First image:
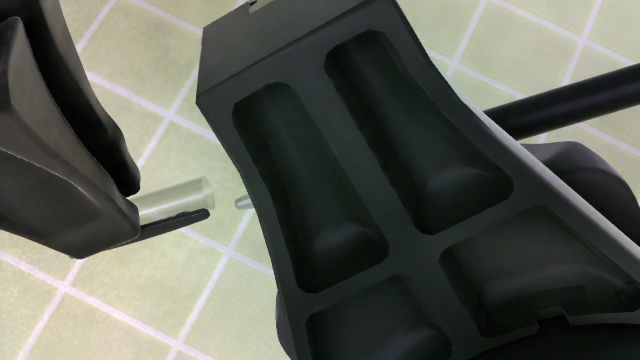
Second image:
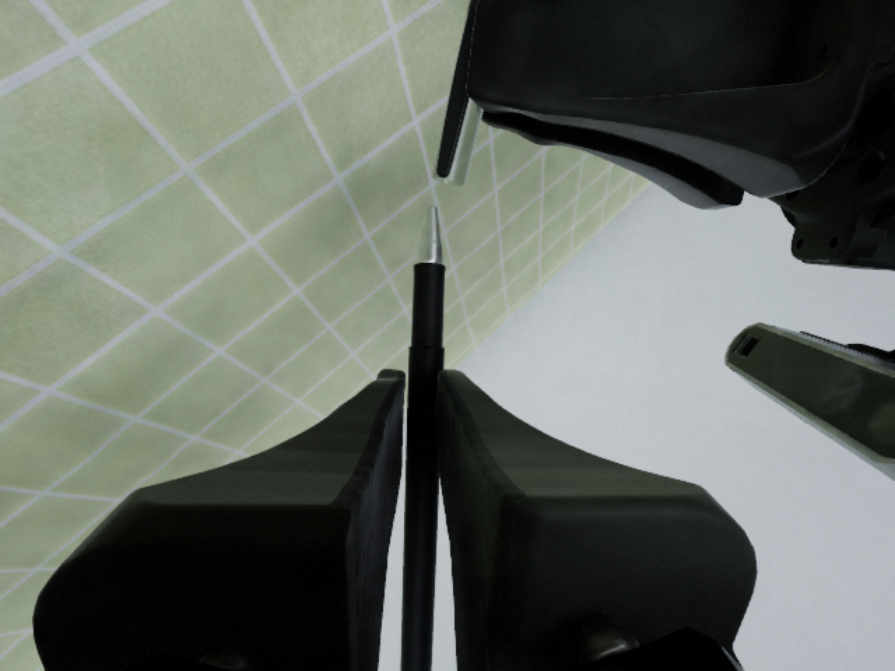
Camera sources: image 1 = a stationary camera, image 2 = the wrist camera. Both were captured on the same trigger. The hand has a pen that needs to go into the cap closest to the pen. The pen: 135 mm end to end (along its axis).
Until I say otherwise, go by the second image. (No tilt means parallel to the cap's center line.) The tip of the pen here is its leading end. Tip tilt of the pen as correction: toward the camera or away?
As correction, the tip should be tilted 16° toward the camera.
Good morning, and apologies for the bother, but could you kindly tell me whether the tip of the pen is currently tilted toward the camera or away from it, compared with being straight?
Away
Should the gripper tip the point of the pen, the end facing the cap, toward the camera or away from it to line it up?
Toward the camera
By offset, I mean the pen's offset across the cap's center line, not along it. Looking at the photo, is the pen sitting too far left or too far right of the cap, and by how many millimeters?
Too far left, 3 mm
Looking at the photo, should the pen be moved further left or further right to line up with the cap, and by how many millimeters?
Further right, 3 mm
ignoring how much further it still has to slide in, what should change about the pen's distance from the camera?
make it farther
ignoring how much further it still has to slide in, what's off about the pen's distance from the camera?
it's too close
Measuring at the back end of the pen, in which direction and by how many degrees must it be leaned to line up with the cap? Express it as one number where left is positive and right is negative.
+11°
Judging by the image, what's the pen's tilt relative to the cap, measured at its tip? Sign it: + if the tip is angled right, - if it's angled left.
-11°
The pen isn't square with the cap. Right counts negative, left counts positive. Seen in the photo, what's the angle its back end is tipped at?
-11°
